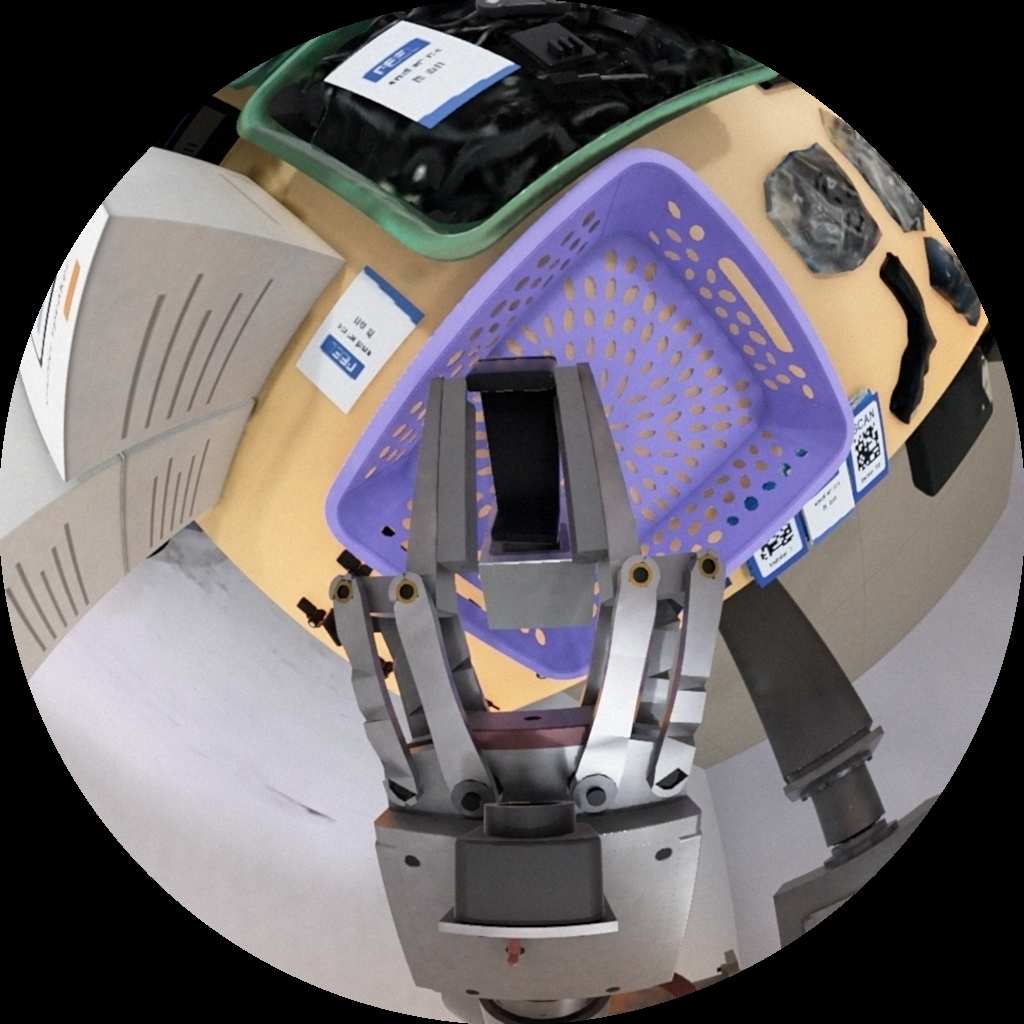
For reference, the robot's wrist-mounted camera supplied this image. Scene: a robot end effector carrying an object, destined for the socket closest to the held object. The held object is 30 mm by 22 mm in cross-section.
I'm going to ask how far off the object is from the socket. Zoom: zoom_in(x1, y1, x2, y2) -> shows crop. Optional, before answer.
zoom_in(330, 320, 670, 660)
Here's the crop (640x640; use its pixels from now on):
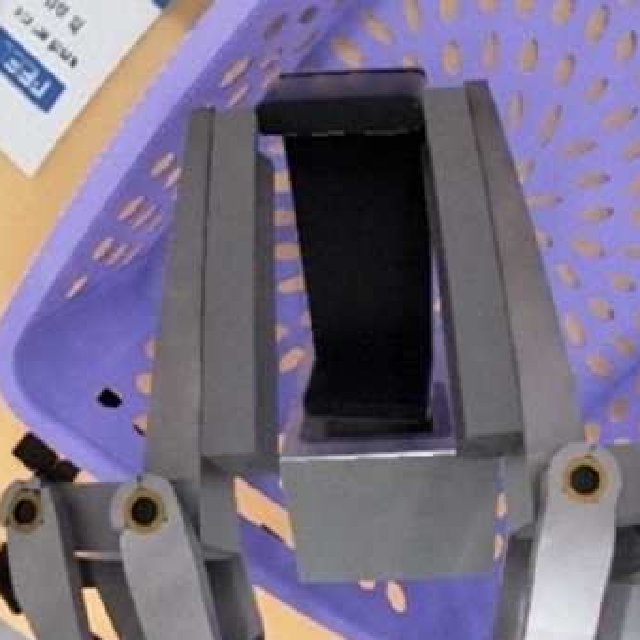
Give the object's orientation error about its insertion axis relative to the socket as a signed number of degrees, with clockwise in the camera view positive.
7°
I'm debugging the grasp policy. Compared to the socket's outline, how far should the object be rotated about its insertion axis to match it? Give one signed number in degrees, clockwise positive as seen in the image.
-7°
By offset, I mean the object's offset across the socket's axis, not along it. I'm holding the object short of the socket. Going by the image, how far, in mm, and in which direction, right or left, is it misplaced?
1 mm, left
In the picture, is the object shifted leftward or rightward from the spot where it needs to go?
It's shifted leftward.
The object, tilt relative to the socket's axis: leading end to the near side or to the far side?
Far side
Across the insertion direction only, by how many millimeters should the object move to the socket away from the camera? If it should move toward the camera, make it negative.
+5 mm
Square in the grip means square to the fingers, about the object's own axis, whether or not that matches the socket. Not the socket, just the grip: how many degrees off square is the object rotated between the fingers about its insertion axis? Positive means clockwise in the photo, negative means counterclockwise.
9°
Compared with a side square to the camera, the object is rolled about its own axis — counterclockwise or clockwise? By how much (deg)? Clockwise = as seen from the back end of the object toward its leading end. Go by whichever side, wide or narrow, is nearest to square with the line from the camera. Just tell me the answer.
10 degrees clockwise
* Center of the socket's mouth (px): (375, 411)
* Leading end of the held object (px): (371, 392)
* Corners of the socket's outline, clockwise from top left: (320, 392), (432, 386), (438, 432), (312, 438)
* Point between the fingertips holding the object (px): (342, 130)
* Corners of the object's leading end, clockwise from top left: (319, 361), (434, 365), (429, 426), (303, 421)
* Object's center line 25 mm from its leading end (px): (363, 308)
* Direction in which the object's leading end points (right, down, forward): [0.09, 0.77, 0.63]
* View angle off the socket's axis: 59 degrees
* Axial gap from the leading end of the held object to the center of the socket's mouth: 8 mm
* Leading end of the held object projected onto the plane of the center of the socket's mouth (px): (373, 421)
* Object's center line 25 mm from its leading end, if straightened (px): (363, 296)
